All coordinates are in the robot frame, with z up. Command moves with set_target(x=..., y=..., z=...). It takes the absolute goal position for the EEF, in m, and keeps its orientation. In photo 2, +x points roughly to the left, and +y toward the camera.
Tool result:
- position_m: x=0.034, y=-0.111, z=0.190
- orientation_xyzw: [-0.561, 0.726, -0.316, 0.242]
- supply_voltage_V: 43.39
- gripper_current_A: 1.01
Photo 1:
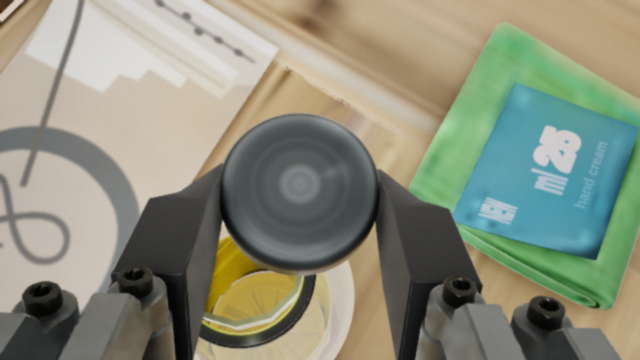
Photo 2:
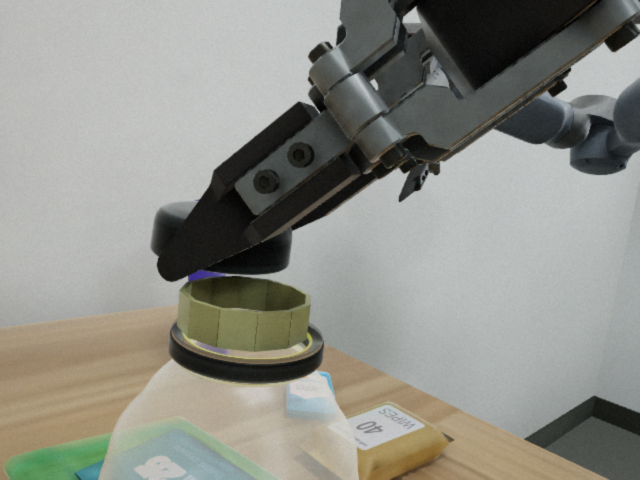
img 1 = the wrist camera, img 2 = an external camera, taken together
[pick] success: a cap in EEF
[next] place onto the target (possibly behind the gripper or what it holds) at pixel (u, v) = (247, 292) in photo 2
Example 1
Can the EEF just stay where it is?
set_target(x=0.034, y=-0.111, z=0.190)
